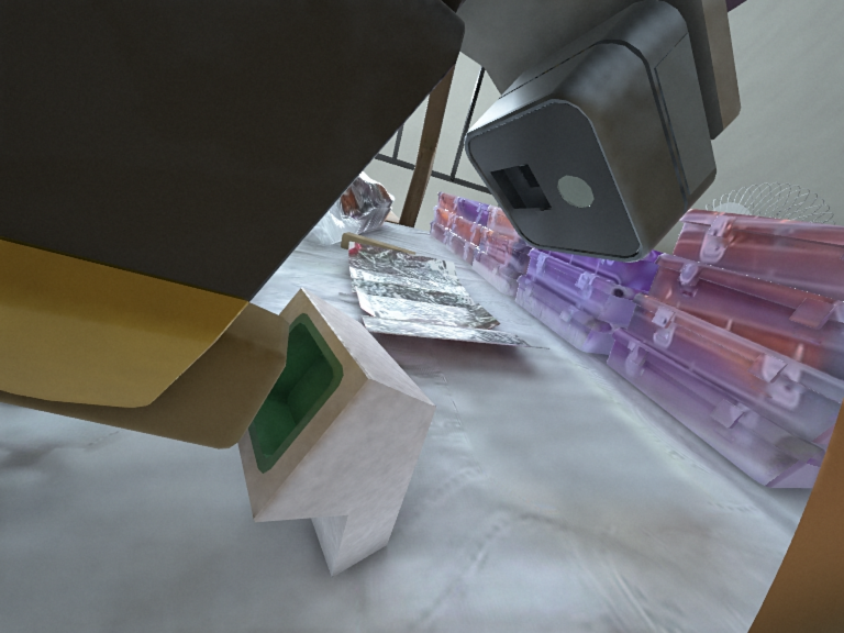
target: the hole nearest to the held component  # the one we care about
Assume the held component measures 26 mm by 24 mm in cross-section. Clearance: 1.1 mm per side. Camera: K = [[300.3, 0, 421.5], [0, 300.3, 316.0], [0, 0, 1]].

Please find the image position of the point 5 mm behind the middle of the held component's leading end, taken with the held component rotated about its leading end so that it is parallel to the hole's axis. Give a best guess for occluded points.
(248, 372)
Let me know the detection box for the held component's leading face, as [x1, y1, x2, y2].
[235, 321, 293, 454]
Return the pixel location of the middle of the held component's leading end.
(268, 378)
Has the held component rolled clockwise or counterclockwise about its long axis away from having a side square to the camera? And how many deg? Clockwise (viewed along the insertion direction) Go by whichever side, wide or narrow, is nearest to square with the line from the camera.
Clockwise, 28 degrees
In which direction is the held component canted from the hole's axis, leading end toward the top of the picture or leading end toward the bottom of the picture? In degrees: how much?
Down, 1 degree
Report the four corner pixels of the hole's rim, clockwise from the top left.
(301, 318), (337, 376), (265, 463), (244, 387)
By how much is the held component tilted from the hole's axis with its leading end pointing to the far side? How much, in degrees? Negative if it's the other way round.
-21
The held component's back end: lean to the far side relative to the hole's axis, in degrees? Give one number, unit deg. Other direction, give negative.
21
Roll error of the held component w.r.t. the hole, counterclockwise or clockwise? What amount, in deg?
0 degrees
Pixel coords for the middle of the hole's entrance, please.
(285, 382)
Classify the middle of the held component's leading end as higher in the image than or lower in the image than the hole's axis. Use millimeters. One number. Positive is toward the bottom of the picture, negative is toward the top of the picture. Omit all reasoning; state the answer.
0
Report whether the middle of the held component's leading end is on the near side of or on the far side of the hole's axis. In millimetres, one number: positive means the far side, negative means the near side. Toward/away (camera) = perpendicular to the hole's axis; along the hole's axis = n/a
-4
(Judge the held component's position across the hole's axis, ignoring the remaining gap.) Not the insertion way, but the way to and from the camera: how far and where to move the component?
4 mm farther from the camera
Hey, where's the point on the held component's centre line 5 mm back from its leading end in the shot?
(246, 371)
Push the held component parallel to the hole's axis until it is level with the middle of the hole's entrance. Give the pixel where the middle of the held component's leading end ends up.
(292, 386)
